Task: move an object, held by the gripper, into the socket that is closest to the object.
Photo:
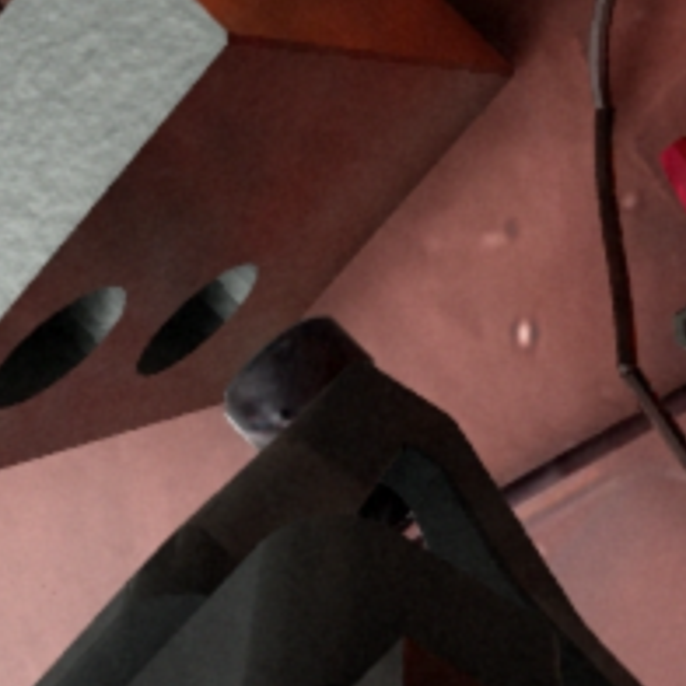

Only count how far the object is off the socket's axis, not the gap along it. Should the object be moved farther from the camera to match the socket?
Yes
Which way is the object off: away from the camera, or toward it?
toward
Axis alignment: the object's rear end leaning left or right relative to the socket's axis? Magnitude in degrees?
0 degrees
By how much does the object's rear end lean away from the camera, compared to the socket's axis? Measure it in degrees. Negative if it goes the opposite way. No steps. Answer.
0
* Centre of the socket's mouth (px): (197, 320)
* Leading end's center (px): (270, 357)
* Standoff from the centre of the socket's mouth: 12 mm
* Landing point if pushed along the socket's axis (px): (204, 284)
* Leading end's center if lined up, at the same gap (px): (261, 391)
